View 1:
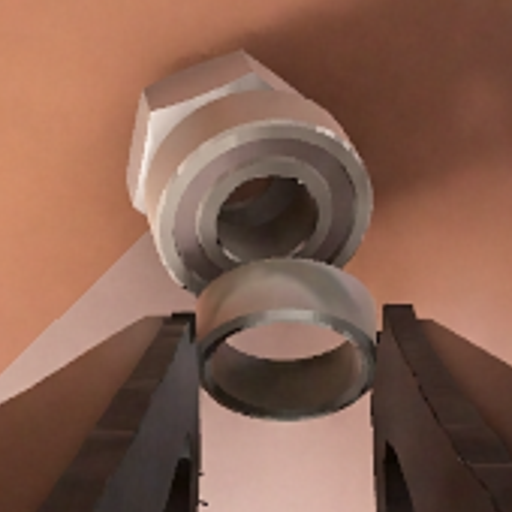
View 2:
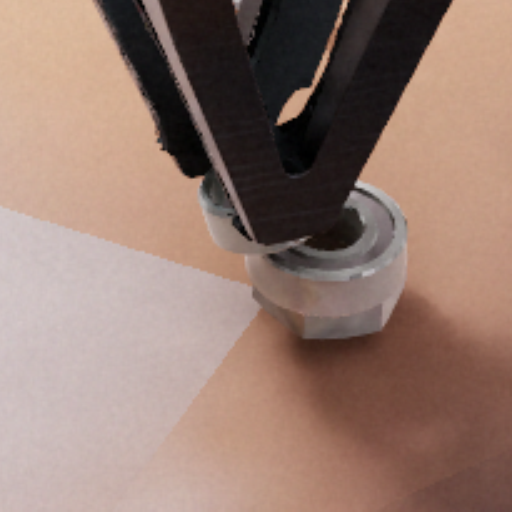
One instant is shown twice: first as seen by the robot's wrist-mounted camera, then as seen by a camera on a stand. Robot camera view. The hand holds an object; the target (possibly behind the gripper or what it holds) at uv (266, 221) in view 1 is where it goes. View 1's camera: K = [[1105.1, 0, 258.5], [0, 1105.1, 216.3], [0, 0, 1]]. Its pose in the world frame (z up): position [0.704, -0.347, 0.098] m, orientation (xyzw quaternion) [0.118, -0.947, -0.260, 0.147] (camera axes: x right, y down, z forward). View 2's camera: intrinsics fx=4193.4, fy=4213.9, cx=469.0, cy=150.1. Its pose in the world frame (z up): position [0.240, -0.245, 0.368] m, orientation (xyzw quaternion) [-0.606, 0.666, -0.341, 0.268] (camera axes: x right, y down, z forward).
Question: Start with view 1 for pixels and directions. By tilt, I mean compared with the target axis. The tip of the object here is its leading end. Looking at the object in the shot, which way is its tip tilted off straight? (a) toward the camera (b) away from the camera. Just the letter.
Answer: a
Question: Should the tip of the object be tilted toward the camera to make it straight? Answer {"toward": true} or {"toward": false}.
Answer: {"toward": false}
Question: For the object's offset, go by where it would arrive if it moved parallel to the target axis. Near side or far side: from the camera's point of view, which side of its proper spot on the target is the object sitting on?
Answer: Far side
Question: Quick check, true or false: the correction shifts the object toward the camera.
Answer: True
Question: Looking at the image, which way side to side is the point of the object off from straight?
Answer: Right
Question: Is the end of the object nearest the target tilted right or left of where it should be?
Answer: right
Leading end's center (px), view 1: [285, 313]
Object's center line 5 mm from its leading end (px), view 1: [286, 355]
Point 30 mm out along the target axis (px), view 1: [358, 438]
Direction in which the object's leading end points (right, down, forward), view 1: [0.00, -0.73, 0.68]
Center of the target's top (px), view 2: [327, 224]
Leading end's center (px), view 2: [275, 217]
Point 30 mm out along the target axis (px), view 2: [335, 44]
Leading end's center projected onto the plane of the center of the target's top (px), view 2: [274, 242]
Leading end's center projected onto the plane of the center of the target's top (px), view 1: [275, 287]
